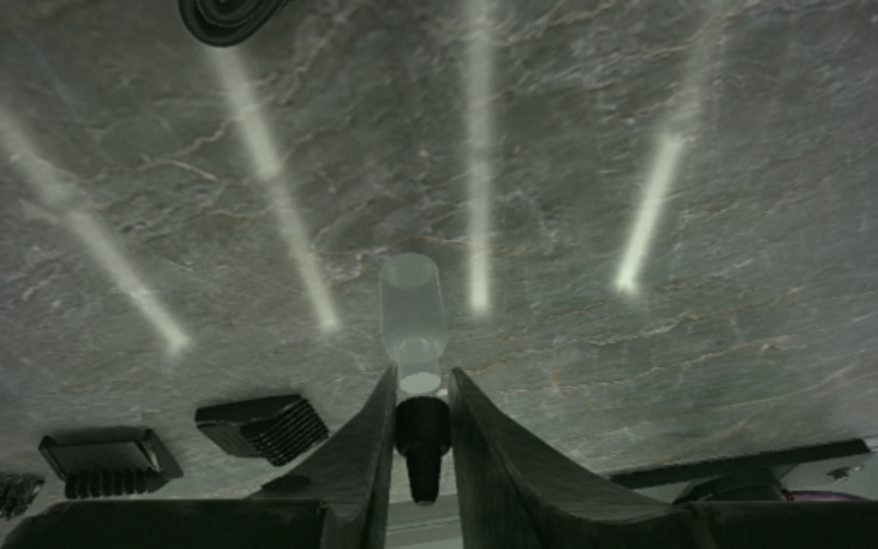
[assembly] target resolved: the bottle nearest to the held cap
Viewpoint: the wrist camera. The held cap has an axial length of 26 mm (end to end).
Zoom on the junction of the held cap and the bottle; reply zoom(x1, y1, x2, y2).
zoom(290, 309, 530, 549)
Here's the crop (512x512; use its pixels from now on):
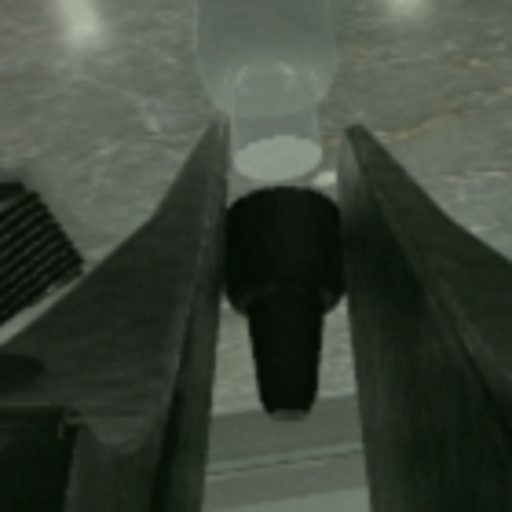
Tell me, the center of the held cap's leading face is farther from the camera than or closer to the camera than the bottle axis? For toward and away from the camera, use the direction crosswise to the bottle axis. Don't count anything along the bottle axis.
farther
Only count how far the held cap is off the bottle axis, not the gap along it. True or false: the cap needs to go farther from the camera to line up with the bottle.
False
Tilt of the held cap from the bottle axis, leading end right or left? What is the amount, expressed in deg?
right, 4°
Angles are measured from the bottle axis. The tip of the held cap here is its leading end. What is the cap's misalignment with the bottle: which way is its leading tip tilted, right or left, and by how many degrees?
Right, 4 degrees
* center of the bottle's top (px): (278, 159)
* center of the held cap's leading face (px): (282, 213)
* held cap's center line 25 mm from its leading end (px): (288, 411)
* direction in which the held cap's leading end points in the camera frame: [-0.05, -0.74, 0.68]
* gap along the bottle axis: 5 mm
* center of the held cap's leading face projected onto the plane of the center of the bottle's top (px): (278, 176)
